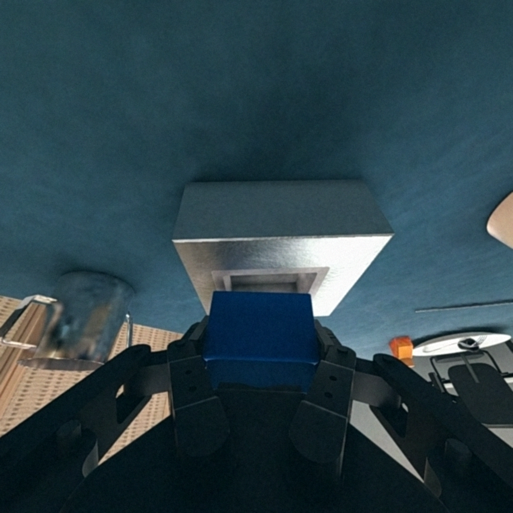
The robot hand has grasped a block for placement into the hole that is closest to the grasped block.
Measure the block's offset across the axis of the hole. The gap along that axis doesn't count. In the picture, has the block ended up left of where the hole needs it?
Yes
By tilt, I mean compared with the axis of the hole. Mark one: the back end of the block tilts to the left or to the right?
left
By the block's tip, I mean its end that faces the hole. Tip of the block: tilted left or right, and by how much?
Right by 5°
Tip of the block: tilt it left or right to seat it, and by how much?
Left by 5°
